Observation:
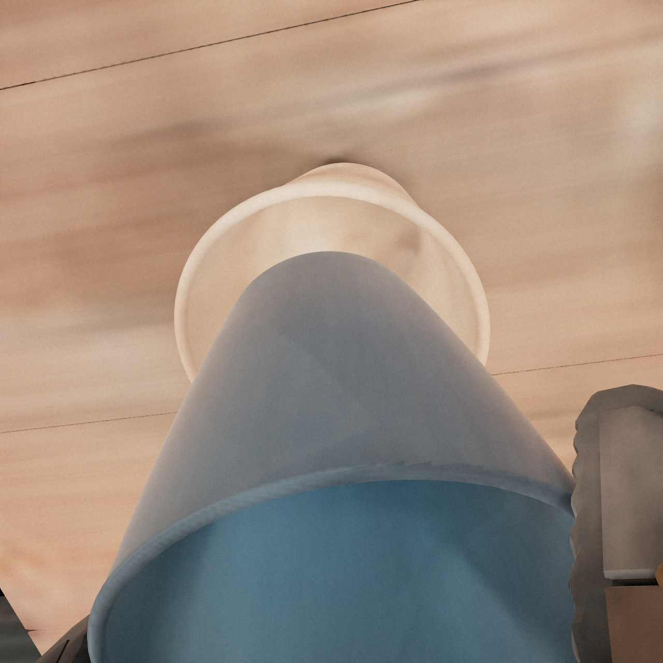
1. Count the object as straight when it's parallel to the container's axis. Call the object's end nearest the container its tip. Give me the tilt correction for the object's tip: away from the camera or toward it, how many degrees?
Away from the camera, 7°

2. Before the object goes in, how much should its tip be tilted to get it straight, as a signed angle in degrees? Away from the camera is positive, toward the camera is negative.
+7°

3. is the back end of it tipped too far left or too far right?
right

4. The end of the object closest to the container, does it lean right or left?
It leans left.

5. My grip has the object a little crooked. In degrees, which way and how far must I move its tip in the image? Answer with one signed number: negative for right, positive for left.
-11°

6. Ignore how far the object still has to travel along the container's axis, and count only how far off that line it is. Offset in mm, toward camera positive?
9 mm

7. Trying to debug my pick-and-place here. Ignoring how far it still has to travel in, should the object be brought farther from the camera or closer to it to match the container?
Farther

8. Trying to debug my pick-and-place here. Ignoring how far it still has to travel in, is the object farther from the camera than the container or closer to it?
Closer

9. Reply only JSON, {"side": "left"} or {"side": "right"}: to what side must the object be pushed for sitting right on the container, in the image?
{"side": "right"}
